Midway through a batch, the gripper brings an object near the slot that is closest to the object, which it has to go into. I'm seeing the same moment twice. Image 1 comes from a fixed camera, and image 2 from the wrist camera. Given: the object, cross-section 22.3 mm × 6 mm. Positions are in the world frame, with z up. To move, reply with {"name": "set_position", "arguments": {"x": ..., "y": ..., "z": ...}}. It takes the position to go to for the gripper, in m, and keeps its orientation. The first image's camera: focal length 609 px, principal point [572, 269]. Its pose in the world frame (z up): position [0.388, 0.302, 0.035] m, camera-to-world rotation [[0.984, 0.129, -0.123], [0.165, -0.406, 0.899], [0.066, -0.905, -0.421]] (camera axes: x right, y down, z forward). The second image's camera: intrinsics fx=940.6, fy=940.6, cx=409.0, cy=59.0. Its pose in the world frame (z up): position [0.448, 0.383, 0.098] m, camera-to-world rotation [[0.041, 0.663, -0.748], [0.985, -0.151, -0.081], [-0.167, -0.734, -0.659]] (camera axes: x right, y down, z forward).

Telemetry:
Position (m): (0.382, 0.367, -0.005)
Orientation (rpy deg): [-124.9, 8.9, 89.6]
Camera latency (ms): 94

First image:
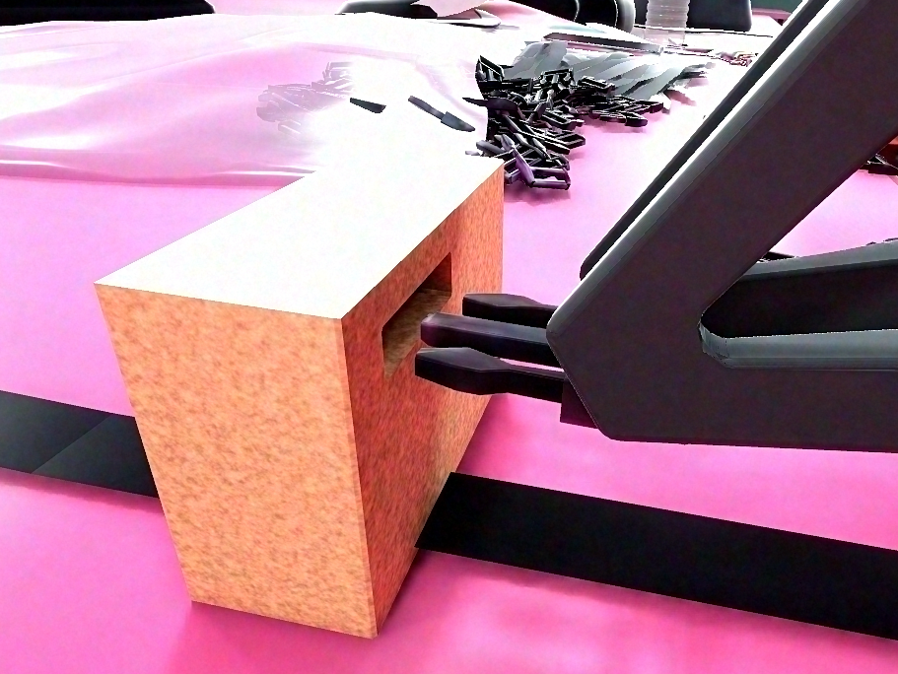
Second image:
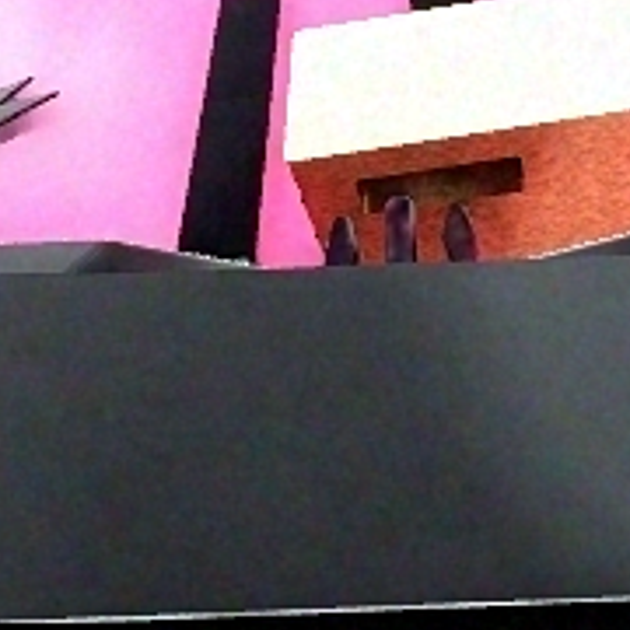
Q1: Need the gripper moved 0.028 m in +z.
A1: {"name": "set_position", "arguments": {"x": 0.382, "y": 0.367, "z": 0.023}}
